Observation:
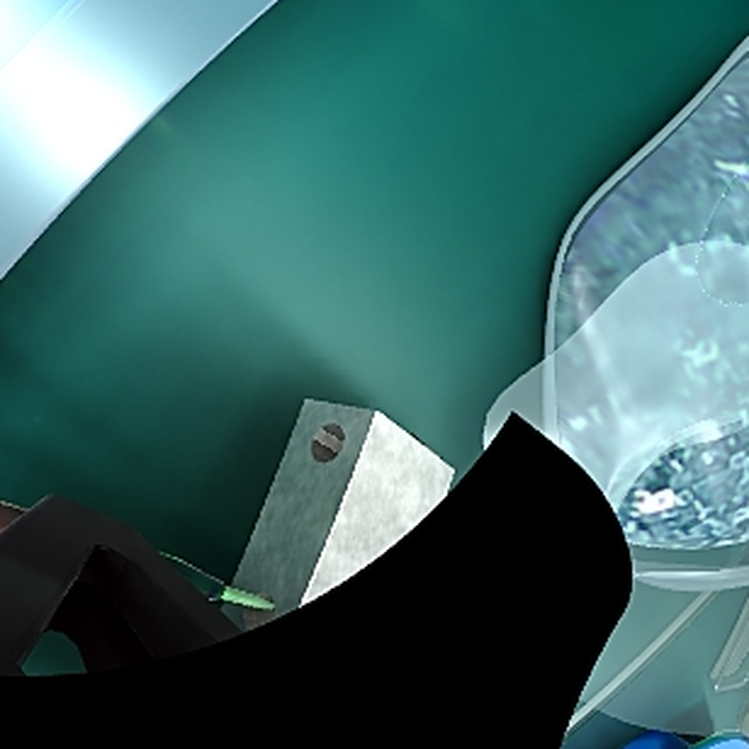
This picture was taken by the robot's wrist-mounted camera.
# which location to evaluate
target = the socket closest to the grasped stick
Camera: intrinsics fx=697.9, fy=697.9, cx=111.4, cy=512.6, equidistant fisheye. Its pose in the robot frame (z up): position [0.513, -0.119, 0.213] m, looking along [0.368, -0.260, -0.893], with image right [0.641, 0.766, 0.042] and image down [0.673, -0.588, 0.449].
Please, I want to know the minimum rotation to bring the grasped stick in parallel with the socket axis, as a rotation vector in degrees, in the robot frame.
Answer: [-1, 1, -2]

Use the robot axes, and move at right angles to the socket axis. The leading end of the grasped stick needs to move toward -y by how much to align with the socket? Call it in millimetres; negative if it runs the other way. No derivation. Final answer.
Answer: 4.1
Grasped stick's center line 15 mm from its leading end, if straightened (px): x=212, y=587
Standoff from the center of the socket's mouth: 2.5 mm
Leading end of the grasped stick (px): x=271, y=606
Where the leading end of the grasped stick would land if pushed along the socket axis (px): x=280, y=609

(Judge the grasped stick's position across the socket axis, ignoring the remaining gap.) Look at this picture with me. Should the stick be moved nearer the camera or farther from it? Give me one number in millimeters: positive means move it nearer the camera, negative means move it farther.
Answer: -4.8 mm
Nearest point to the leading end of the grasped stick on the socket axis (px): x=250, y=610

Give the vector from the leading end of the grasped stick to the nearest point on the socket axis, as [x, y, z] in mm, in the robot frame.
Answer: [0.2, -4.1, -3.1]
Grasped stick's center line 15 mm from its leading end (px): x=209, y=587

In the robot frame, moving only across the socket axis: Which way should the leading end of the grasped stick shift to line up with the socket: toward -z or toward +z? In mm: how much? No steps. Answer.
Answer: -z, 3.1 mm
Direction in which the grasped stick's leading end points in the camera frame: [0.81, 0.28, 0.51]
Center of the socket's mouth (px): x=258, y=613
